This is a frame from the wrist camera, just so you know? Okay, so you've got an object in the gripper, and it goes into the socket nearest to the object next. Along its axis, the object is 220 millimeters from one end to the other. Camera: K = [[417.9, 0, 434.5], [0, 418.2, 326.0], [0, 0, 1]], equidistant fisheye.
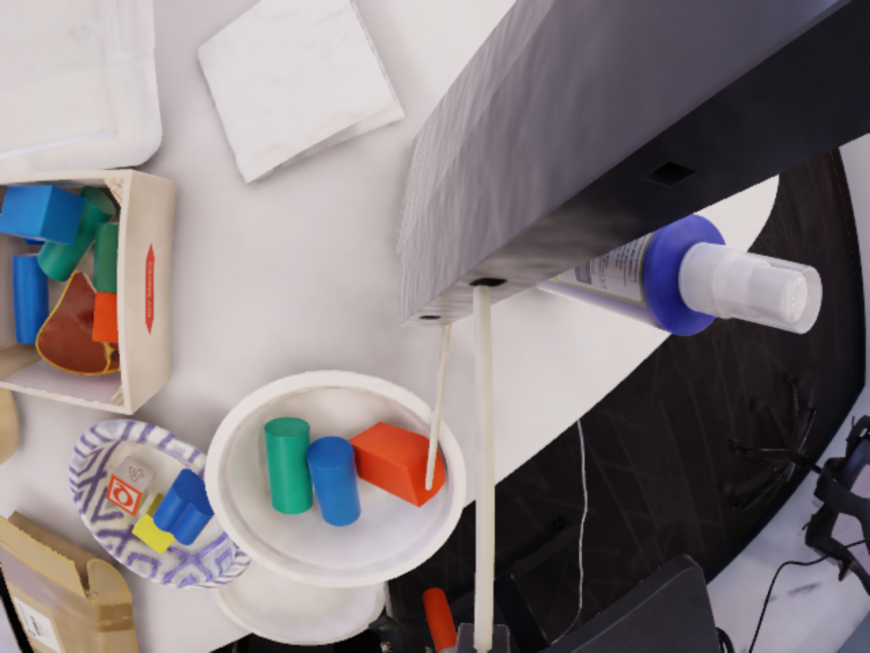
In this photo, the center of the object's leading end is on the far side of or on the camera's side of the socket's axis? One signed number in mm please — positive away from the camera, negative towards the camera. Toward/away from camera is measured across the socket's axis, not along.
-2
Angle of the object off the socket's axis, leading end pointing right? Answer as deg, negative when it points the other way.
-0.9
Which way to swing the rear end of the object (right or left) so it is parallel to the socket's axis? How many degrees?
0.9 degrees left
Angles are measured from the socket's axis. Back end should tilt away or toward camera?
away
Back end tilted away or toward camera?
toward
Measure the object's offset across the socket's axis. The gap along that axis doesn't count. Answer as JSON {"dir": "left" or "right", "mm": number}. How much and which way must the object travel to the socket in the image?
{"dir": "right", "mm": 2}
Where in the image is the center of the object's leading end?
(480, 287)
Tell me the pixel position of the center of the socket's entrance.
(488, 282)
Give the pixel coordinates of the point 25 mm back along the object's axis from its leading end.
(483, 377)
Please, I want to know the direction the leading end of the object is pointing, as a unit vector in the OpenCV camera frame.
[-0.01, -0.98, 0.18]
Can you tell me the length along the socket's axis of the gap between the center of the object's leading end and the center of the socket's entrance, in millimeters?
2
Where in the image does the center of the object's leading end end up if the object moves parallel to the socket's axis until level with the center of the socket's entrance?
(480, 281)
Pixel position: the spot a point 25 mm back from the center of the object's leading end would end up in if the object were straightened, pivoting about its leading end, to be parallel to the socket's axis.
(482, 377)
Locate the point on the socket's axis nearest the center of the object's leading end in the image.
(488, 288)
